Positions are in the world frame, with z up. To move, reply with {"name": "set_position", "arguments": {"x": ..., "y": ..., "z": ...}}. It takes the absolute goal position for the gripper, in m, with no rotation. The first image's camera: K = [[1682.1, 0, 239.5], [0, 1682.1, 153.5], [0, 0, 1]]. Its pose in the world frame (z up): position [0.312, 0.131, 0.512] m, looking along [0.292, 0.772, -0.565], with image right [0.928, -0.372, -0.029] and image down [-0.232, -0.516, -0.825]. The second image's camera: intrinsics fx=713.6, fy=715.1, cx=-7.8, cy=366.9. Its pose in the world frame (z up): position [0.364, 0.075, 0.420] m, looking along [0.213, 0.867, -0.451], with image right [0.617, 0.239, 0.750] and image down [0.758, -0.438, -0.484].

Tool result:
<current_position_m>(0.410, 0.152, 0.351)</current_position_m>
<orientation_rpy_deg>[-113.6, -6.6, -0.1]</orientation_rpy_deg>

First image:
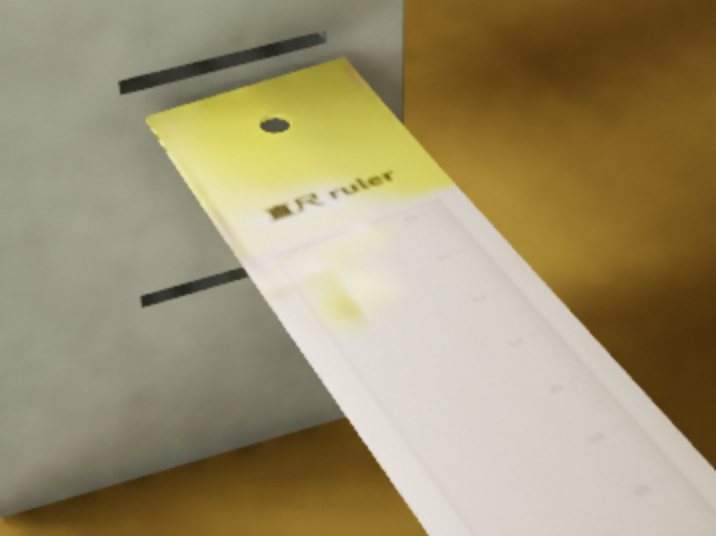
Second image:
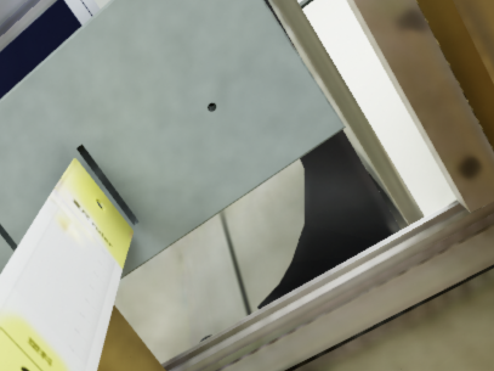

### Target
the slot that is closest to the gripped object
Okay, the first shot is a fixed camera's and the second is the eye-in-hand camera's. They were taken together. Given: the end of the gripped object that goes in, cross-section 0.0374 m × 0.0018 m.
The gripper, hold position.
{"name": "set_position", "arguments": {"x": 0.410, "y": 0.152, "z": 0.351}}
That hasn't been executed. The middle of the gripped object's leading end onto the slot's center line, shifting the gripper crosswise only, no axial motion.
{"name": "set_position", "arguments": {"x": 0.408, "y": 0.152, "z": 0.353}}
